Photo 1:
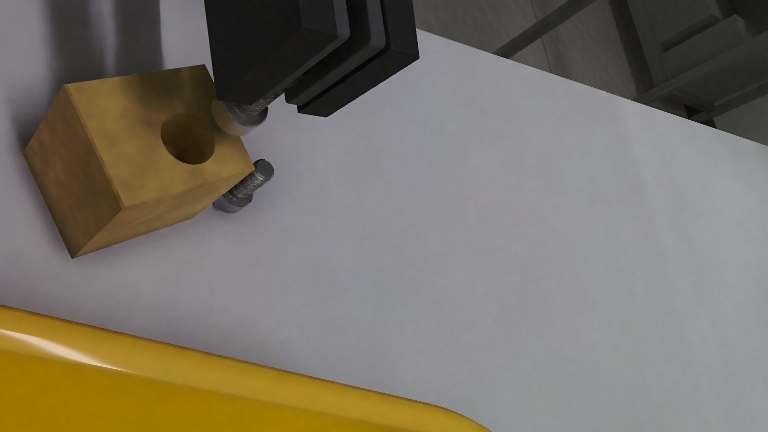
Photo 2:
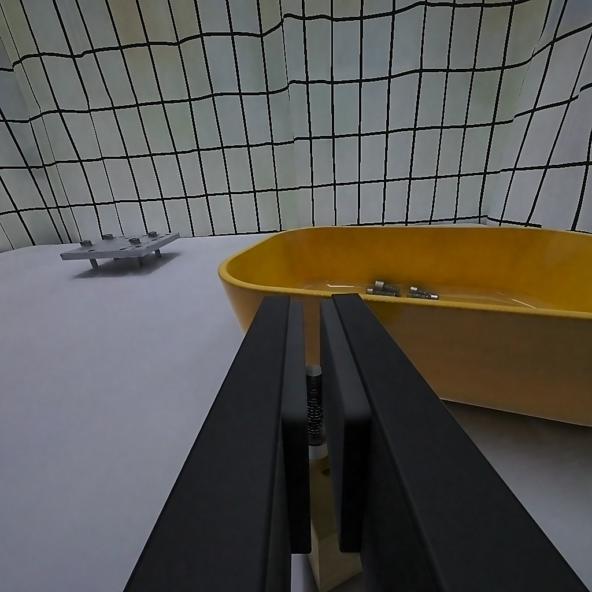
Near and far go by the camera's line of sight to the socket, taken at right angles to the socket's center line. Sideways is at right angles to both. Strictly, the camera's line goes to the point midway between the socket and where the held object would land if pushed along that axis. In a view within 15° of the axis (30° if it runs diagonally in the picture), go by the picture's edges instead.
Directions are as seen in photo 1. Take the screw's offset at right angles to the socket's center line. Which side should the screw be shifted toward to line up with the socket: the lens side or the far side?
the lens side
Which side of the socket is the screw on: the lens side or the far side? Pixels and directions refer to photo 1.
the far side
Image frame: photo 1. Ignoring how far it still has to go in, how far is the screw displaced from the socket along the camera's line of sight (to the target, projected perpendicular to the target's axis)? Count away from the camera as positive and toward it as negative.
+5.4 mm
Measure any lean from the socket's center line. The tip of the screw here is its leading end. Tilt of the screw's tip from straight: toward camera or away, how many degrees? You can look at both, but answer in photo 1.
Away, 4°
